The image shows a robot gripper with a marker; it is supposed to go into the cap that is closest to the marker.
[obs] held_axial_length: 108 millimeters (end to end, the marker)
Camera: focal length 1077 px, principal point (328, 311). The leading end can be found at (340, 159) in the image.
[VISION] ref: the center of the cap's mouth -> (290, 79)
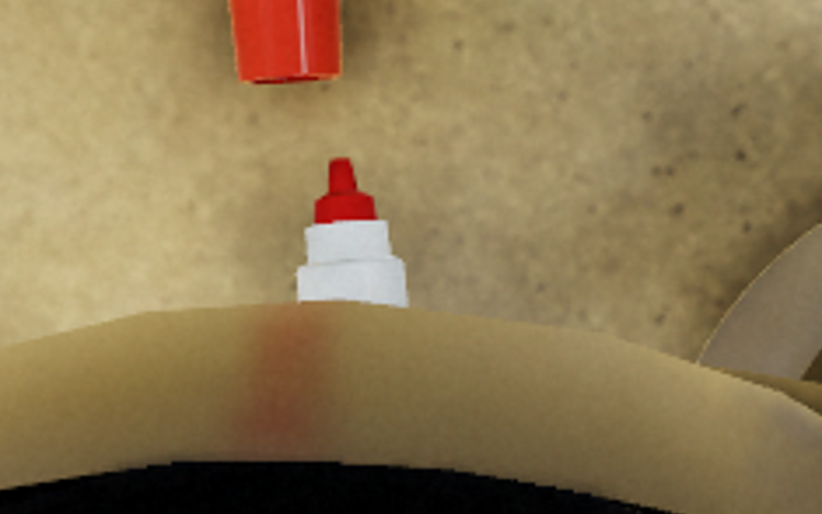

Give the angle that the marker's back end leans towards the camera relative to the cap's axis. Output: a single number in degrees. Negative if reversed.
8.5
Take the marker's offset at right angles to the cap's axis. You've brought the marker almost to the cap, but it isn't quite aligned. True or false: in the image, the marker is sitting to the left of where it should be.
False
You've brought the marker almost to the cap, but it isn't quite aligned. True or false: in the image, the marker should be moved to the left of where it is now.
True
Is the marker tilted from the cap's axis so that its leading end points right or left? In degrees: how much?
Left, 1.3 degrees
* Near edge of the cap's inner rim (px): (289, 77)
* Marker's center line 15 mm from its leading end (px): (349, 257)
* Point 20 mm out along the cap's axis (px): (299, 206)
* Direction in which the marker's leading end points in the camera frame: [-0.09, -1.00, 0.00]
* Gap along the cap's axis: 12.8 mm
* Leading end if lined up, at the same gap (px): (296, 161)
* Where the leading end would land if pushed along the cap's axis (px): (334, 73)
